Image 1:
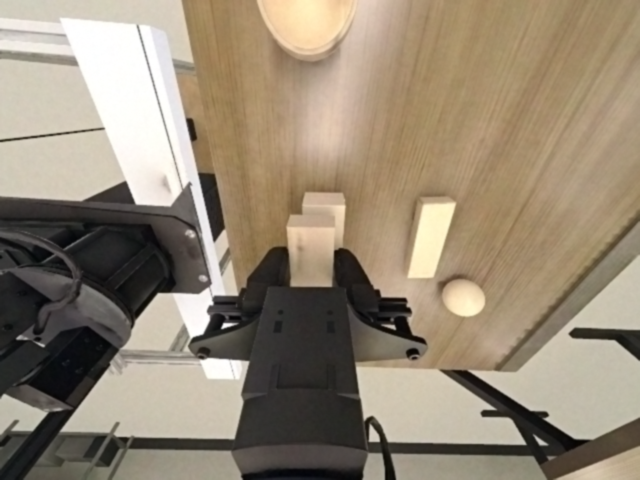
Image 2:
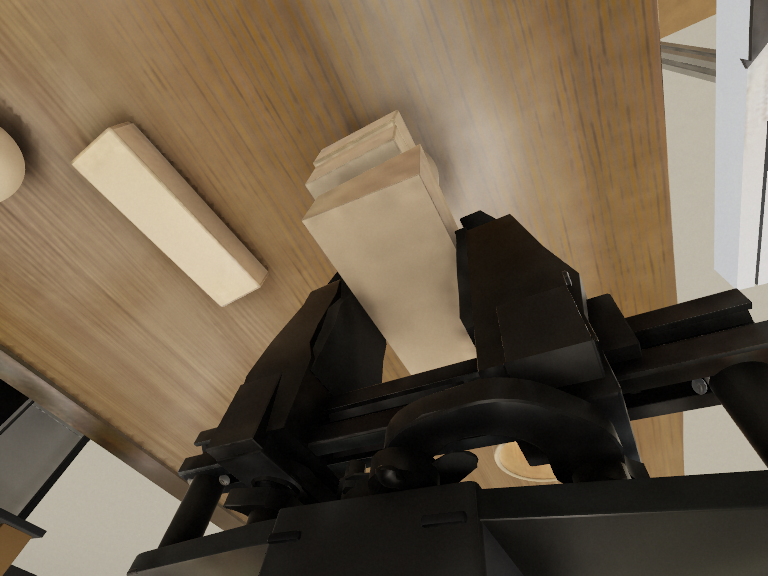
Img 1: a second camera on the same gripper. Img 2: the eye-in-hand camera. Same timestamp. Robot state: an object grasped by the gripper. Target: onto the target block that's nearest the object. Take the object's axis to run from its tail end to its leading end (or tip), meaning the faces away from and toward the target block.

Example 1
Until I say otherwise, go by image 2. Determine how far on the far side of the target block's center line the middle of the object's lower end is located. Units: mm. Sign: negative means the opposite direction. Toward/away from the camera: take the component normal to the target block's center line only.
-3.3

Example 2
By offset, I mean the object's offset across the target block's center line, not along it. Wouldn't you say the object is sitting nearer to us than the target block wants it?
Yes

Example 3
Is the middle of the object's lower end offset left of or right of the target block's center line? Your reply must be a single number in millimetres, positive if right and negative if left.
7.4

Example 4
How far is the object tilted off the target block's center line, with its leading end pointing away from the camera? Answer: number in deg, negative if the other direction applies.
1

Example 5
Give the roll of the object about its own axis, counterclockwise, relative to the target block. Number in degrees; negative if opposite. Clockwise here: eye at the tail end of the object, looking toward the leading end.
-1

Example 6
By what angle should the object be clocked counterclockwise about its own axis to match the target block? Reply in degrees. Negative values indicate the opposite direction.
1

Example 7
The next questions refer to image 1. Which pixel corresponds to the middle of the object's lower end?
(312, 253)

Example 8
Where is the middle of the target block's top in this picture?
(323, 242)

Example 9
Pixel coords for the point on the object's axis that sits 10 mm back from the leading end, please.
(311, 262)

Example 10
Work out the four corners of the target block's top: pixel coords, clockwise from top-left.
(301, 205), (346, 205), (341, 273), (304, 273)

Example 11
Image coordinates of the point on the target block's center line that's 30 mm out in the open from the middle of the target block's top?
(324, 268)

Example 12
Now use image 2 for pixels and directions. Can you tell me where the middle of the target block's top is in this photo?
(397, 247)

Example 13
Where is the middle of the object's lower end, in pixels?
(420, 268)

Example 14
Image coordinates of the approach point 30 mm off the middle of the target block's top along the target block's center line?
(387, 307)

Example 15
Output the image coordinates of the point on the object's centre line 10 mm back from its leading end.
(418, 289)

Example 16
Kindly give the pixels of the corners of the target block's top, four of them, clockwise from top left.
(302, 184), (393, 134), (479, 301), (400, 328)

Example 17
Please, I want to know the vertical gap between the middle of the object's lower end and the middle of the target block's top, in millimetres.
15.6

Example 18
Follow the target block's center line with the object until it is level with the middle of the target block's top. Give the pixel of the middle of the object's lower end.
(421, 240)

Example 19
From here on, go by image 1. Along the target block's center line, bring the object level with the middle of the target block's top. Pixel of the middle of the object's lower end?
(312, 241)
